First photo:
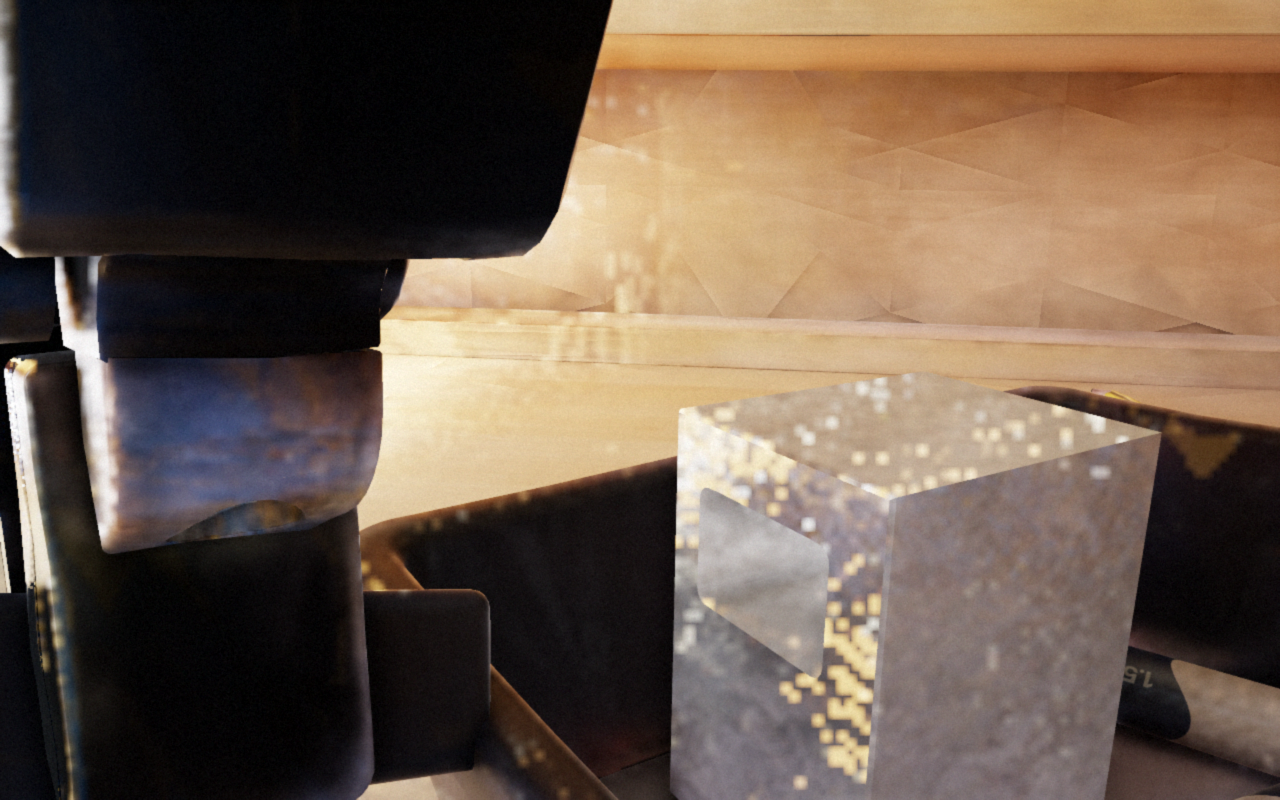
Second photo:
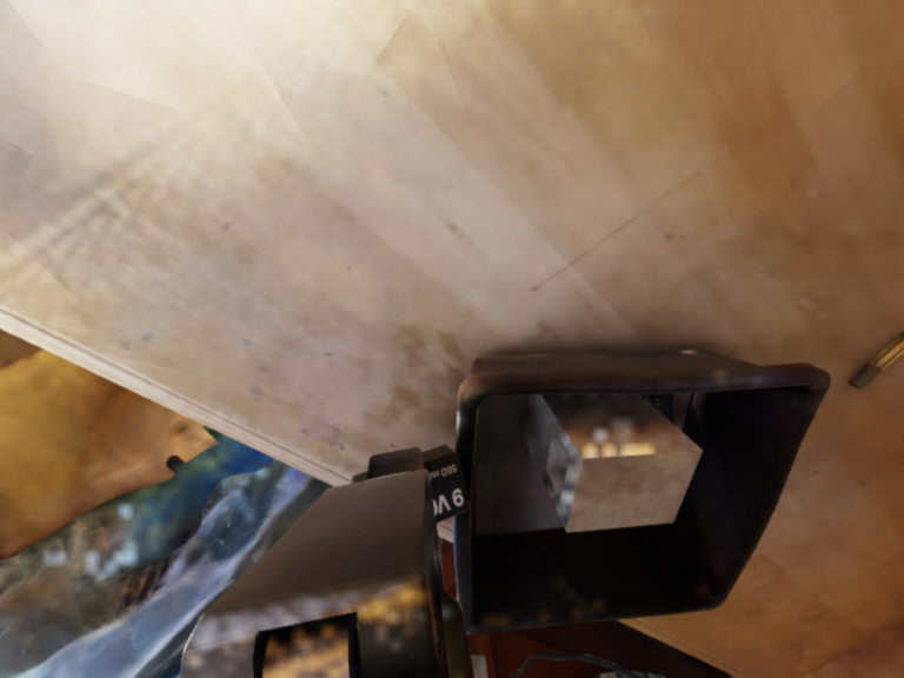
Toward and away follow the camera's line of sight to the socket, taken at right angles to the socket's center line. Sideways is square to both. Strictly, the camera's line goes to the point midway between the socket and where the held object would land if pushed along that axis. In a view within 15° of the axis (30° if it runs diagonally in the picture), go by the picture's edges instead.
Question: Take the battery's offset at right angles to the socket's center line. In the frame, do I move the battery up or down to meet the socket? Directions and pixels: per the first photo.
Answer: up
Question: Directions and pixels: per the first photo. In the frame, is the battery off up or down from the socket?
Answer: down
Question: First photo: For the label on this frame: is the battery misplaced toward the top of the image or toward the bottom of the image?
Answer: Bottom
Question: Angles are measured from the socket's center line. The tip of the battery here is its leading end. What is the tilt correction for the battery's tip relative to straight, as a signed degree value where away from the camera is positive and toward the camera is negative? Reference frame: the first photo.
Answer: -13°
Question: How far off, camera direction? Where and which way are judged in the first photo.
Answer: 3 mm too close to the camera.
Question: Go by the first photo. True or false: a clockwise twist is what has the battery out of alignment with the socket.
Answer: False
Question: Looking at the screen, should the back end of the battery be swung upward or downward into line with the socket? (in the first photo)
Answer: downward
